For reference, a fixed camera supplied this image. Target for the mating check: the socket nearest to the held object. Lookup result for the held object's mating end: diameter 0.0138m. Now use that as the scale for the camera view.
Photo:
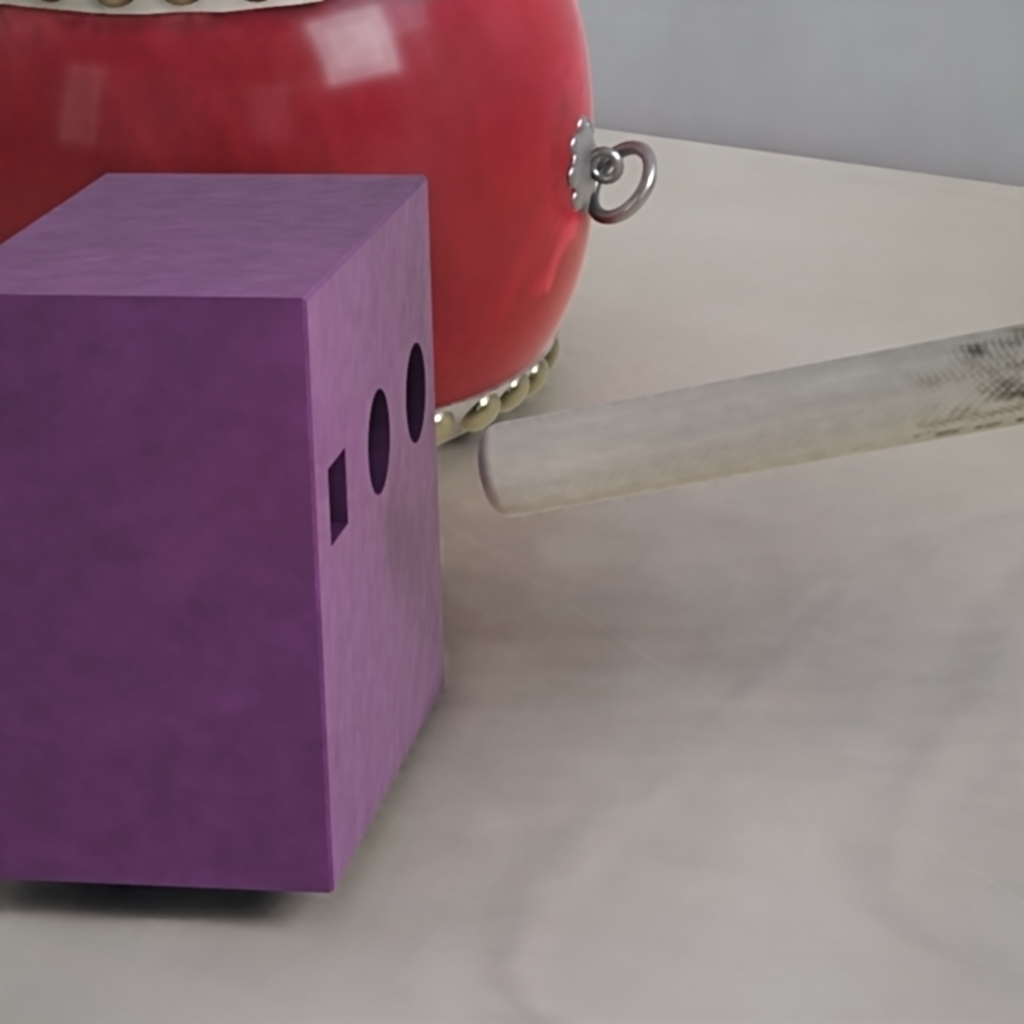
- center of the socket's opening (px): (379, 441)
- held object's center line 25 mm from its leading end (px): (653, 442)
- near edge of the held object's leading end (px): (475, 474)
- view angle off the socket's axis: 78°
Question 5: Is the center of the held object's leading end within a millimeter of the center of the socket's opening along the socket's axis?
no
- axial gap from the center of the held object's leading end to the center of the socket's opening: 16.9 mm
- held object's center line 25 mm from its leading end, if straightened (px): (659, 476)
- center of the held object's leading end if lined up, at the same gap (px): (492, 444)
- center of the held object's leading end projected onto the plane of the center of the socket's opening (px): (373, 470)
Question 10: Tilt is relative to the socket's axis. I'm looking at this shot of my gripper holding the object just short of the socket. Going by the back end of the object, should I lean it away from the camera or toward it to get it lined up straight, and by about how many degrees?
Away from the camera, 6°
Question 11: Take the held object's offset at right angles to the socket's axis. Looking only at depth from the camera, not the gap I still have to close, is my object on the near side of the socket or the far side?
It's on the near side.
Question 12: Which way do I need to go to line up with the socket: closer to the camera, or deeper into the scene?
Deeper into the scene.
